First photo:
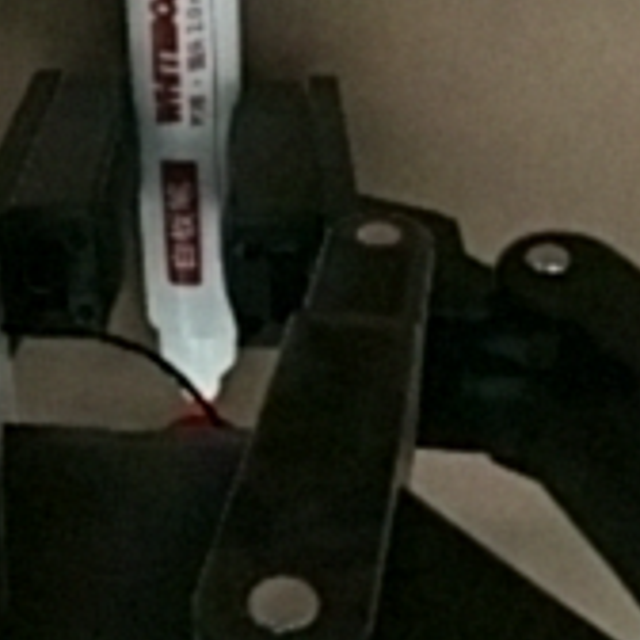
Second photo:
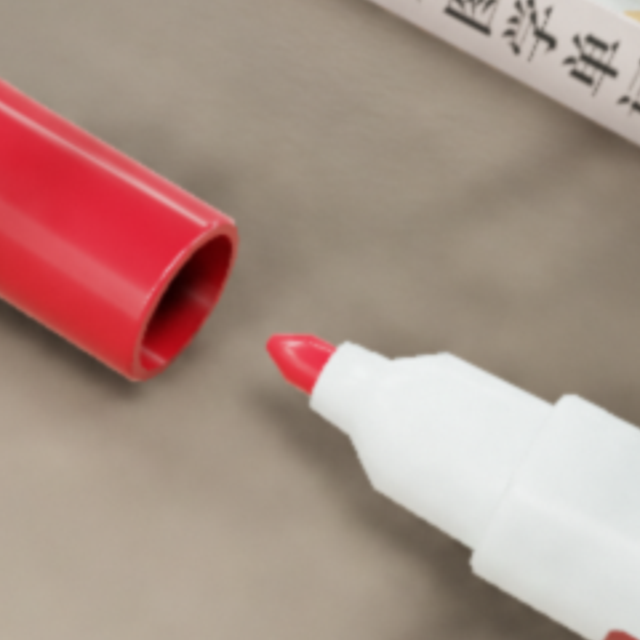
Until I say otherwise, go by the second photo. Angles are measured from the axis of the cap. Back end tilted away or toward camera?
toward
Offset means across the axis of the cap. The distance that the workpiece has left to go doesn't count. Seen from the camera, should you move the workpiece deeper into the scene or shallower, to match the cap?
Deeper
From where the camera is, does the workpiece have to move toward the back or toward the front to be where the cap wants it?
back
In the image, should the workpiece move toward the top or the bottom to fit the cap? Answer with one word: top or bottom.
bottom
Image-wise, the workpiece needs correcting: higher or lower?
Lower
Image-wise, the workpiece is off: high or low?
High
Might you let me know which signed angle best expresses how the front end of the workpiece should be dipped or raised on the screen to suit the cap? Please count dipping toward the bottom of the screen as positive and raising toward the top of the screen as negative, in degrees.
-2°
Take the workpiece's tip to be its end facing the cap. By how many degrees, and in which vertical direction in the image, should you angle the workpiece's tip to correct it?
2° up
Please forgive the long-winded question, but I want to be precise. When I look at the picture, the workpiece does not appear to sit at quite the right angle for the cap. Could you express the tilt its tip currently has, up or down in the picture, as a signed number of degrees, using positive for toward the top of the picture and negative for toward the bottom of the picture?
-2°
